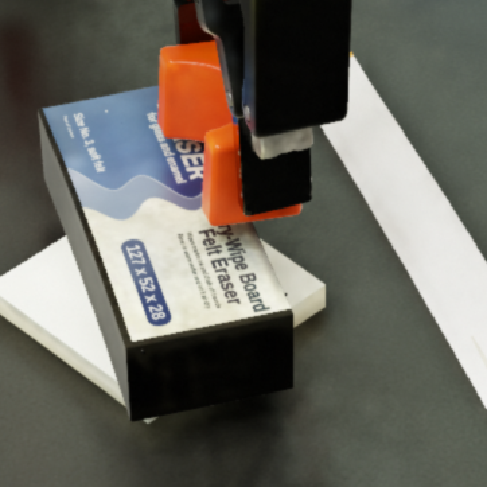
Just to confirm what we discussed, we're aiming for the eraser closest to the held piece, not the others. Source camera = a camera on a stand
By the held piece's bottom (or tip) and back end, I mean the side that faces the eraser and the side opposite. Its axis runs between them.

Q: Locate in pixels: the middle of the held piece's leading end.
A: (227, 168)
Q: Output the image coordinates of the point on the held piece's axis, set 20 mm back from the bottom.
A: (230, 115)
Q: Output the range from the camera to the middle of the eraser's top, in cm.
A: 67.9 cm
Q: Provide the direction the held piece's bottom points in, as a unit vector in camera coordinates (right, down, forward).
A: [0.00, 0.80, 0.59]
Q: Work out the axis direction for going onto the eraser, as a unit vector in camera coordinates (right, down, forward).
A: [0.09, 0.77, 0.64]
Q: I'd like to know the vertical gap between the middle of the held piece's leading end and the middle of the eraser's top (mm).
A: 5.4 mm
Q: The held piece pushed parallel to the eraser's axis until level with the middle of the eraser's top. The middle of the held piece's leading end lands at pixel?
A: (227, 182)
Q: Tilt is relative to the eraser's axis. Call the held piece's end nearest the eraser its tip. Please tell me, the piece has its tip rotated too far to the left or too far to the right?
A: Too far to the left.
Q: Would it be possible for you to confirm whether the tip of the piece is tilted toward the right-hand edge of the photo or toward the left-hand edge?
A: It is tilted toward the left-hand edge.
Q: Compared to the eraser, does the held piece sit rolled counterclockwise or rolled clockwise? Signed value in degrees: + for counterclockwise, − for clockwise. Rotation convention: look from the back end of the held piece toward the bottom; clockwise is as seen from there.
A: 1
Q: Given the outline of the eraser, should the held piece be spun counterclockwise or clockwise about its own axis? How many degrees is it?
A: Clockwise, 1 deg
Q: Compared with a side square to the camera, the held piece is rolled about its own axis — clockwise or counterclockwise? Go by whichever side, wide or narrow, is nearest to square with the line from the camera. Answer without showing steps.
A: Counterclockwise
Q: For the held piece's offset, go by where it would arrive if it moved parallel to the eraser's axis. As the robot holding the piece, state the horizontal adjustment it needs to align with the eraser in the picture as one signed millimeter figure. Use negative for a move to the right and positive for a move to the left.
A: +21.8 mm
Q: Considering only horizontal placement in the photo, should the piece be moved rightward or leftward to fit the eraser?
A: It should be moved leftward.
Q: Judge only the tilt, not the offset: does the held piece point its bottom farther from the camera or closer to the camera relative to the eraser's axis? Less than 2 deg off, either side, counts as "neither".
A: Closer
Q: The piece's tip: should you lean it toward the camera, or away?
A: away
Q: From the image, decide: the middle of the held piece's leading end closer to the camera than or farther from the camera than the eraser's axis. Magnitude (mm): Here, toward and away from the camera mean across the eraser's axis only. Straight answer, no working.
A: Farther, 9.1 mm
